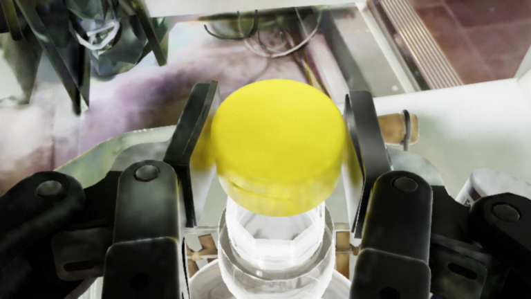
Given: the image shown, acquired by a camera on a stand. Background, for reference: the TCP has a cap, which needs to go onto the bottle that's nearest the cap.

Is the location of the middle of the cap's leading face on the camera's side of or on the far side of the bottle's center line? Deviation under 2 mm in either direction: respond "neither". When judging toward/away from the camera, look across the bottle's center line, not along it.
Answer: far side
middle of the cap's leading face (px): (278, 162)
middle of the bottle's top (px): (275, 199)
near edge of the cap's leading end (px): (278, 218)
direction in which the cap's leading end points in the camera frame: [0.03, 0.60, 0.80]
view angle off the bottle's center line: 32°
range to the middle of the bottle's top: 14.0 cm
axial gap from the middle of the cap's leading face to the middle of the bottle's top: 7.0 mm
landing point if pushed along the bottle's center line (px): (278, 177)
